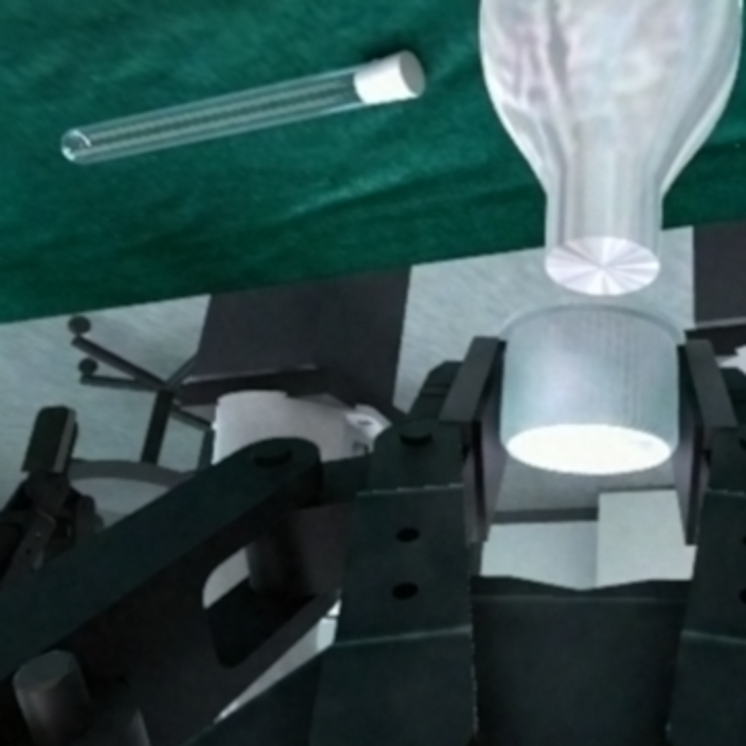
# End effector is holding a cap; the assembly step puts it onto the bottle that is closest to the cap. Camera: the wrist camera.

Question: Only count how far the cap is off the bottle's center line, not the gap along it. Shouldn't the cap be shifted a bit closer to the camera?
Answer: No

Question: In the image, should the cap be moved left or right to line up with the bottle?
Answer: Right

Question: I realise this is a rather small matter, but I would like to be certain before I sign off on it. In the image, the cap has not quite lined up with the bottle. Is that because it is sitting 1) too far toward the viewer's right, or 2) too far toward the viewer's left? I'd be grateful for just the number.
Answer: 2
